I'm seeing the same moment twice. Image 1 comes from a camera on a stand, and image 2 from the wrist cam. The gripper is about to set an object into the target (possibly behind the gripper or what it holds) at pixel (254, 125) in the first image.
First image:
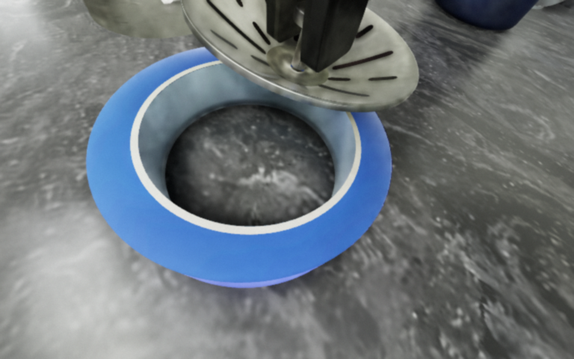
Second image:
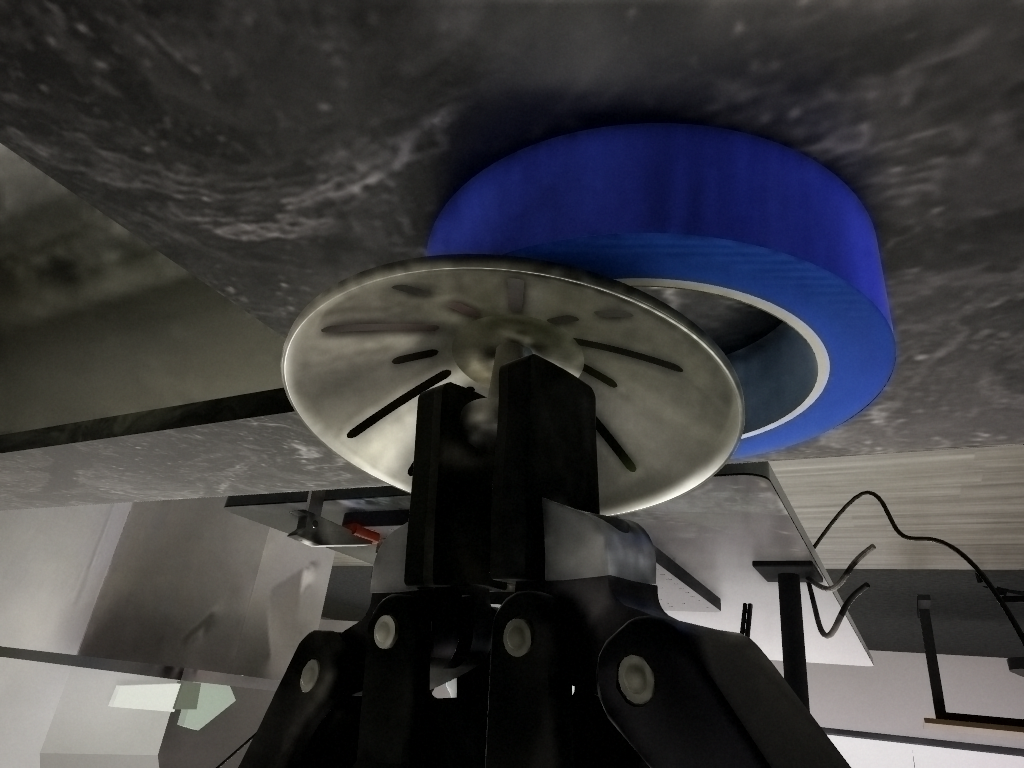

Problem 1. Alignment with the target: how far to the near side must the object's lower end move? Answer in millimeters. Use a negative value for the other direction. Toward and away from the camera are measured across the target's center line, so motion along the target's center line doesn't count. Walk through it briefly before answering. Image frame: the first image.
The first image: leading end at [297, 68], target at [254, 125]
The second image: leading end at [519, 351], target at [636, 383]
Let g be the gap along the axis, d the offset away from the first image's camera, and s the offset to the right in the first image
s ≈ 14.0 mm
In the first image it looks 23.8 mm out along the axis: 0.69 g + 0.72 d - 0.09 s = 23.8
In the second image it looks -5.7 mm out along the axis: 0.89 g - 0.15 d - 0.44 s = -5.7
Solving: g = 5.5 mm, d = 29.5 mm
Answer: 29.5
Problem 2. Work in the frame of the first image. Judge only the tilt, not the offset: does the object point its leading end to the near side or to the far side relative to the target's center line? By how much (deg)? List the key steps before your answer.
Leading end at [297, 68]
10 mm back along its center line: [305, 44]
If it were straight, that would be at [302, 44]
The difference has a component of 0.6 px to the far side
At about 1.44 px/mm, that's 0.6 / 1.44 = 0.4 mm
Its tail end leans asin(0.4 / 10) = 2° that way, so its leading end points to the near side
Answer: Near side, 2 degrees
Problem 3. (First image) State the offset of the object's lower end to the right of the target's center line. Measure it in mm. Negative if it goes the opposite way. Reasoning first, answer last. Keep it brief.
Leading end at [297, 68], target at [254, 125]
Gap along the axis ≈ 5.4 mm
Pushed straight in, it lands at [295, 80]
Its miss has a component of 34.9 px right
Scale that way ≈ 2.49 px/mm
Offset = 34.9 / 2.49 = 14.0 mm
Answer: 14.0
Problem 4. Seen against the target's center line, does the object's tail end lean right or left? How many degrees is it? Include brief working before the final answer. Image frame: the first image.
Leading end at [297, 68]
10 mm back along its center line: [305, 44]
If it were straight, that would be at [302, 44]
The difference has a component of 3.3 px right
At about 2.61 px/mm, that's 3.3 / 2.61 = 1.3 mm
Its tail end leans asin(1.3 / 10) = 7° that way, so its leading end points left
Answer: Right, 7 degrees
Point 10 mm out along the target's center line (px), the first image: [254, 103]
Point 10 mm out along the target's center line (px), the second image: [635, 422]
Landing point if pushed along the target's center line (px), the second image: [521, 329]
